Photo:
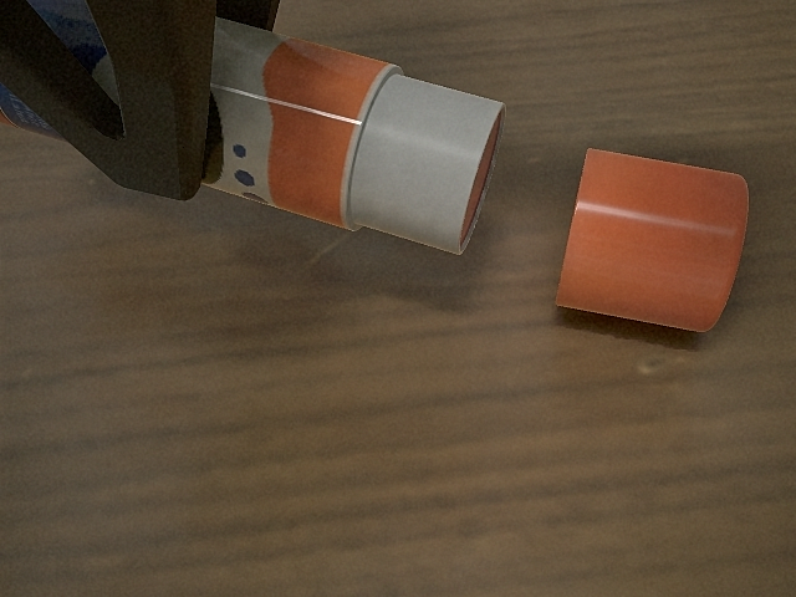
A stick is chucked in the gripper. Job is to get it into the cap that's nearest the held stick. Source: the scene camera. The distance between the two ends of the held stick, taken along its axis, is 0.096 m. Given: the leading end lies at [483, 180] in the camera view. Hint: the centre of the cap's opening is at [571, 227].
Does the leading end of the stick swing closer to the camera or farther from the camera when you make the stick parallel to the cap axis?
closer
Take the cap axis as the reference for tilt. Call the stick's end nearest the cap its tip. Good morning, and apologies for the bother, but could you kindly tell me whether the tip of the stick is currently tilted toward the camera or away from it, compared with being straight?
Away
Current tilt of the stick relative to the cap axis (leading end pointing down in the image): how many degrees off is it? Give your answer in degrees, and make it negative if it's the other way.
6
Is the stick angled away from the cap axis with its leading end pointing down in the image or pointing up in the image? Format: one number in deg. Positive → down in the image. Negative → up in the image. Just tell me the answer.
6
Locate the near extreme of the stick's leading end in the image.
[474, 178]
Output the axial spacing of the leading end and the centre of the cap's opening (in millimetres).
15 mm
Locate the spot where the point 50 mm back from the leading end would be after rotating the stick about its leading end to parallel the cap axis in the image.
[194, 130]
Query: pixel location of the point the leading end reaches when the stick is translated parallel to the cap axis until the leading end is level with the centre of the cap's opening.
[576, 197]
